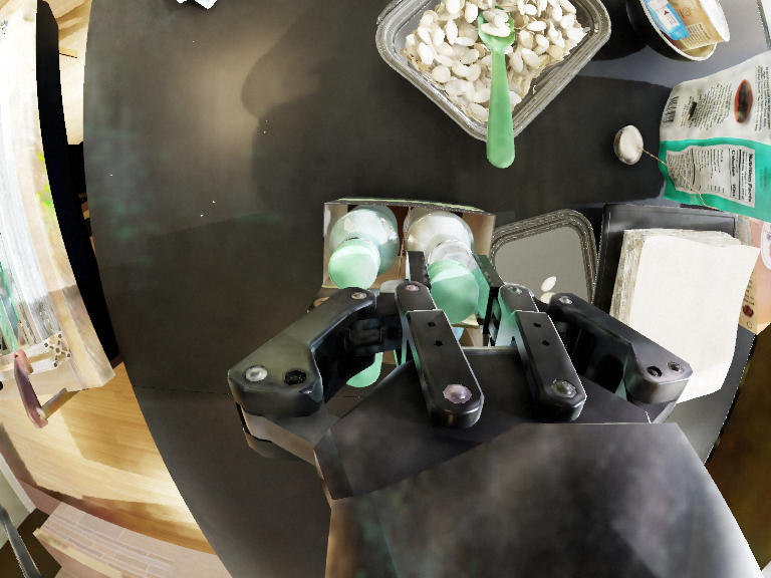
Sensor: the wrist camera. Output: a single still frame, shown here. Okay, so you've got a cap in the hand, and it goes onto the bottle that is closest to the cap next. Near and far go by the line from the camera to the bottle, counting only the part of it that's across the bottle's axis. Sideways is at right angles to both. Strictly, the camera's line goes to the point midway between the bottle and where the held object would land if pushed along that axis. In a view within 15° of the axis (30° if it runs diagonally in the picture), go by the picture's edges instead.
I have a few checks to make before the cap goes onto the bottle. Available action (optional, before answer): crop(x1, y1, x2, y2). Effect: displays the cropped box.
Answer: crop(370, 230, 480, 340)
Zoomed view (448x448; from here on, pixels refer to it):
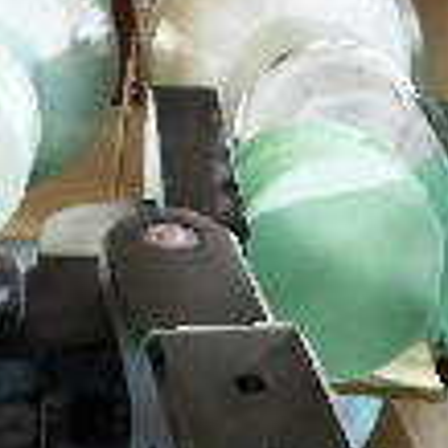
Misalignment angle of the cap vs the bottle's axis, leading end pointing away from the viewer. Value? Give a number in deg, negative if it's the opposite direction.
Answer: 0.7
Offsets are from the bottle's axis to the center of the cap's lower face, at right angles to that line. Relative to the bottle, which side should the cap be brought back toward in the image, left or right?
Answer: Right
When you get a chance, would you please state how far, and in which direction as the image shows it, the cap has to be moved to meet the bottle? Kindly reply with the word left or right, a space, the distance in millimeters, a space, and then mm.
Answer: right 8.1 mm
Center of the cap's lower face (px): (306, 224)
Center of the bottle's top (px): (351, 167)
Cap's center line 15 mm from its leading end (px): (328, 262)
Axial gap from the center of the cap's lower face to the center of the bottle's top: 16.2 mm
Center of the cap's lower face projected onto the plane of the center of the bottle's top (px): (289, 187)
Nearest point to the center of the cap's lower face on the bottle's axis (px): (374, 203)
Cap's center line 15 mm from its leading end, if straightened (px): (325, 266)
